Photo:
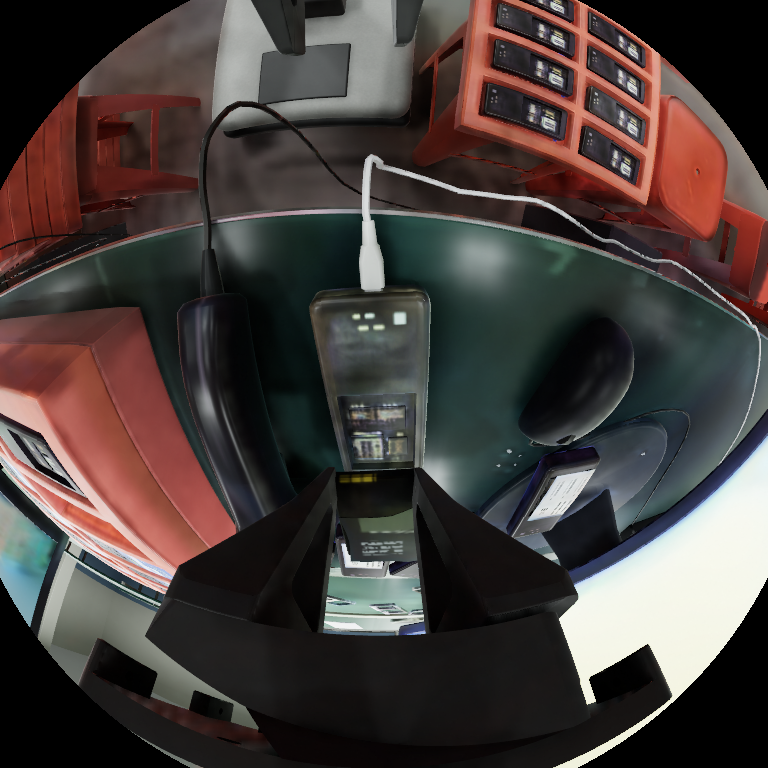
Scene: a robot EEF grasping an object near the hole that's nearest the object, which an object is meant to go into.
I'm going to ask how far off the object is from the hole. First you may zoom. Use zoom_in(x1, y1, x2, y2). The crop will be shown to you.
zoom_in(220, 350, 490, 620)
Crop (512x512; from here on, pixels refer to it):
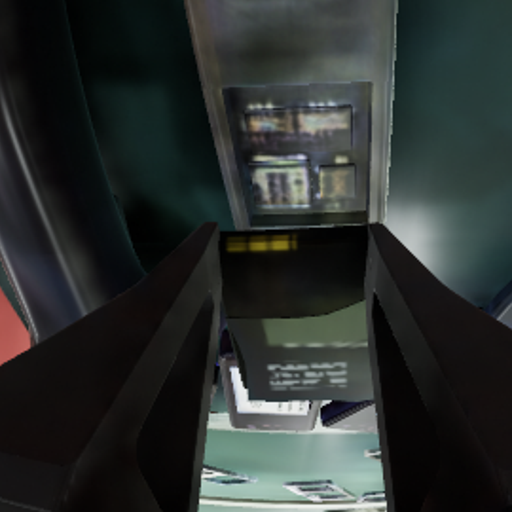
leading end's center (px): x=300, y=310
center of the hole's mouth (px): x=303, y=164
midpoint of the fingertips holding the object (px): x=293, y=245
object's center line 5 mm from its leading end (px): x=299, y=326
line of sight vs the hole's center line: 47°
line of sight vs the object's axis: 48°
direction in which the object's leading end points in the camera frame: [-0.01, -0.38, 0.92]
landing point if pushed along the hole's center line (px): x=300, y=187
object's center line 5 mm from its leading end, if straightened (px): x=299, y=328
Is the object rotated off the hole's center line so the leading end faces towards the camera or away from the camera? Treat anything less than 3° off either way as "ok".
away
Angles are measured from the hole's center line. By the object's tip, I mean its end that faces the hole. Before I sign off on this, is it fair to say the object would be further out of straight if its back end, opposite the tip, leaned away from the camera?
No
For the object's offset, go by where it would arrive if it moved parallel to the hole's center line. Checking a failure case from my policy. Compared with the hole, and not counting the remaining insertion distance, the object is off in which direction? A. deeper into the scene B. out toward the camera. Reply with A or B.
A
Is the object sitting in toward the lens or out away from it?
out
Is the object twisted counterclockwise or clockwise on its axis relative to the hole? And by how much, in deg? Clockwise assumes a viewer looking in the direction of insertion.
0°
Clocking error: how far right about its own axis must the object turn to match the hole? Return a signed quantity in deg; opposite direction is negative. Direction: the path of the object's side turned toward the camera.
0
